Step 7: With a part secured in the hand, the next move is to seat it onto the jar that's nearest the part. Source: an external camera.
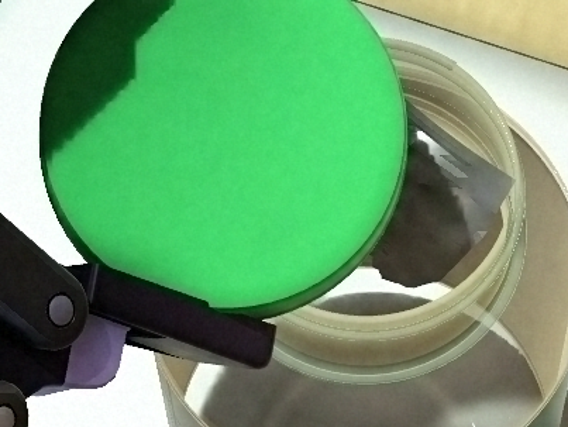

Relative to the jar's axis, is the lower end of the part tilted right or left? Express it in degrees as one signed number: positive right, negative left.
-2
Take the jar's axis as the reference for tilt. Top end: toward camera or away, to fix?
away
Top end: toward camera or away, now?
toward
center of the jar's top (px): [365, 177]
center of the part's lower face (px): [224, 141]
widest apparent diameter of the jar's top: 312 px
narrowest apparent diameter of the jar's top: 284 px
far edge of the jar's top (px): [356, 34]
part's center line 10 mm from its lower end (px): [224, 132]
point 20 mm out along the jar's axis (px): [365, 130]
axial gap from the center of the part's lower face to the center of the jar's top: 14.7 mm
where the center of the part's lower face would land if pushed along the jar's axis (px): [228, 175]
